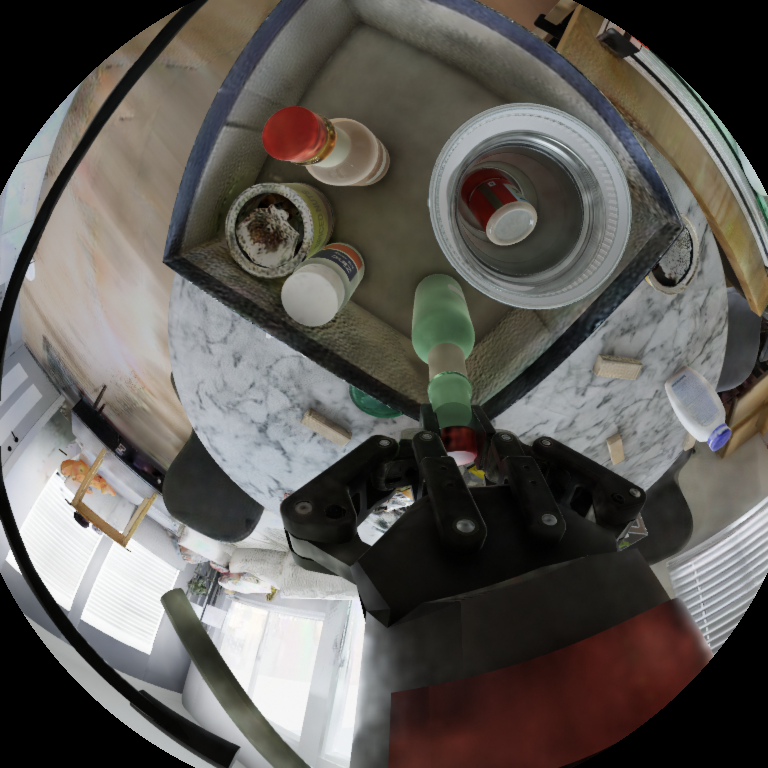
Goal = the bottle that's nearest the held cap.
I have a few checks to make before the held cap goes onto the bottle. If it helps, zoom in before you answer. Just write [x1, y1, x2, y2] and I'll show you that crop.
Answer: [400, 360, 510, 470]
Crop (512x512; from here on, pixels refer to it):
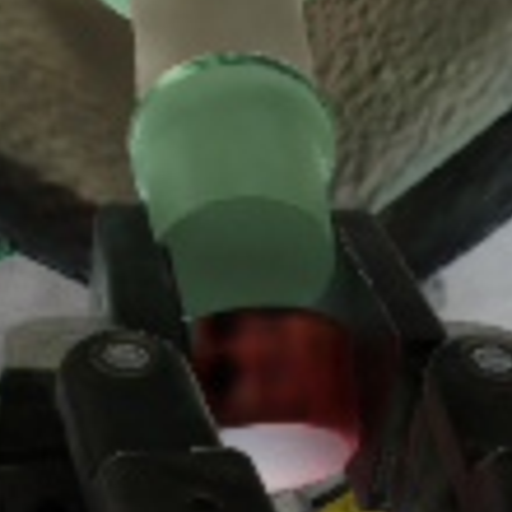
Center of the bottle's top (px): [242, 267]
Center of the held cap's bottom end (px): [248, 352]
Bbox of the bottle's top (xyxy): [148, 197, 335, 332]
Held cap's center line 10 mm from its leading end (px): [255, 433]
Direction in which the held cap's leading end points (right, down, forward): [0.03, -0.80, 0.59]
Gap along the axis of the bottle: 0.0074 m
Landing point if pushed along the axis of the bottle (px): [245, 306]

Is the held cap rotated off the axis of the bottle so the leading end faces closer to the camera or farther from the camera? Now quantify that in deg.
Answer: Closer, 16 deg

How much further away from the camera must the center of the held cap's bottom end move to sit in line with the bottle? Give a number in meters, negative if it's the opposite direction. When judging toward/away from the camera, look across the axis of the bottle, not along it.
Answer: -0.0064

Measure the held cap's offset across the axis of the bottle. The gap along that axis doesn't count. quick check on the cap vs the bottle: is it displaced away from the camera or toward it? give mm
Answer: away from the camera, 6.4 mm
